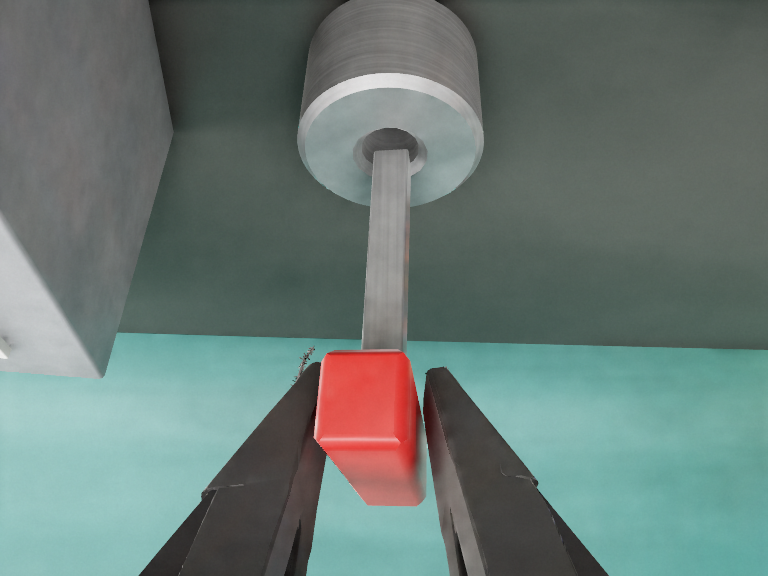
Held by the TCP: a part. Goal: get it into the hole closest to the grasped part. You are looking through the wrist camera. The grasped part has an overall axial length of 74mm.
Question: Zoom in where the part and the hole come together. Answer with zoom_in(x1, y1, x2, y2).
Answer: zoom_in(300, 100, 520, 320)
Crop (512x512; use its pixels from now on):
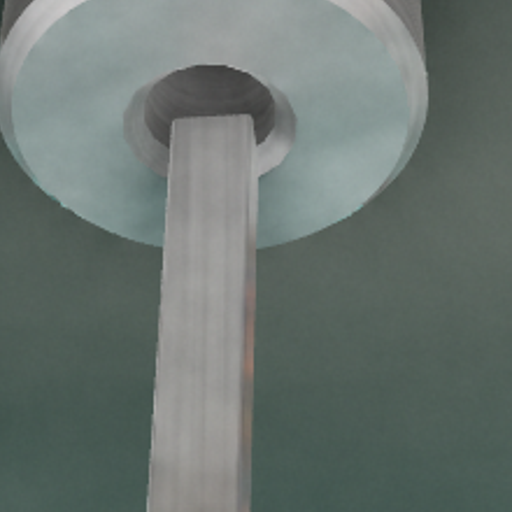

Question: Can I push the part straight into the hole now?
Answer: Yes. It's lined up and straight, so push it straight in.
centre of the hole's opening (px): [209, 128]
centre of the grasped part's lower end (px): [216, 139]
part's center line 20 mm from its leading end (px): [209, 301]
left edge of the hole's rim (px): [128, 126]
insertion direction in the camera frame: [0.03, -0.86, 0.51]
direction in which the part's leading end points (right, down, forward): [0.04, -0.87, 0.50]
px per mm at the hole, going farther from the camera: 6.9
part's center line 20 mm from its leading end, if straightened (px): [212, 299]
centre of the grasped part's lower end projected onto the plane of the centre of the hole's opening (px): [216, 130]
